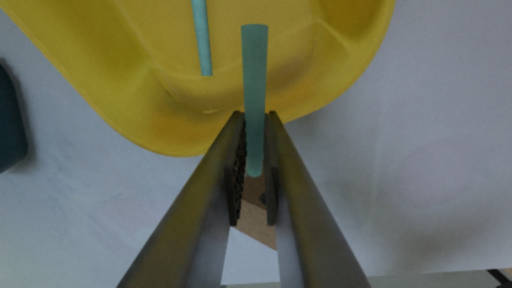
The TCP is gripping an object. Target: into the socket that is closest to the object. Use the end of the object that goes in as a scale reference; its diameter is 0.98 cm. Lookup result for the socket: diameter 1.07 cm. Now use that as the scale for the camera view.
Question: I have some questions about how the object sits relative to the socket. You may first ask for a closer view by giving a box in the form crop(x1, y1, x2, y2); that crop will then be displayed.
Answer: crop(170, 120, 320, 270)
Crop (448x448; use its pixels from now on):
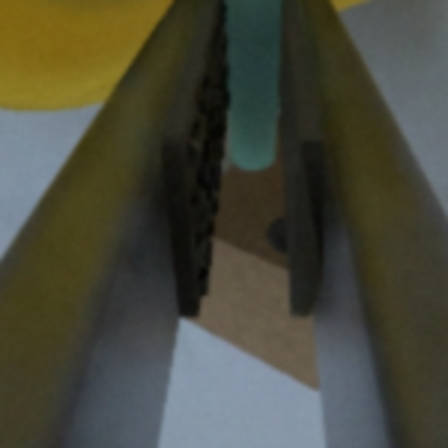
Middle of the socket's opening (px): [292, 234]
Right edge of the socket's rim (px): [313, 235]
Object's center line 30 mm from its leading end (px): [253, 22]
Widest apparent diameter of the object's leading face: 45 px
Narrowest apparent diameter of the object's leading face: 29 px
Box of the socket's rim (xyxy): [271, 219, 313, 251]
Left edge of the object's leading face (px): [230, 155]
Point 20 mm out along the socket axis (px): [296, 172]
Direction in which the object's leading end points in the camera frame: [0.00, 0.87, 0.49]
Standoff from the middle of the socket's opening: 31.6 mm
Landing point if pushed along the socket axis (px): [251, 264]

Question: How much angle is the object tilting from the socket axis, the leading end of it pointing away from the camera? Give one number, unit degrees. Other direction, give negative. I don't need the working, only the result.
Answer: +2.0

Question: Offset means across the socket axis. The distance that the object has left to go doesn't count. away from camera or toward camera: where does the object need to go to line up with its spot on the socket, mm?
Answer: away from camera, 9.9 mm

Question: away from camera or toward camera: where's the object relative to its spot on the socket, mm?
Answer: toward camera, 9.9 mm
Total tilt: 2.1°
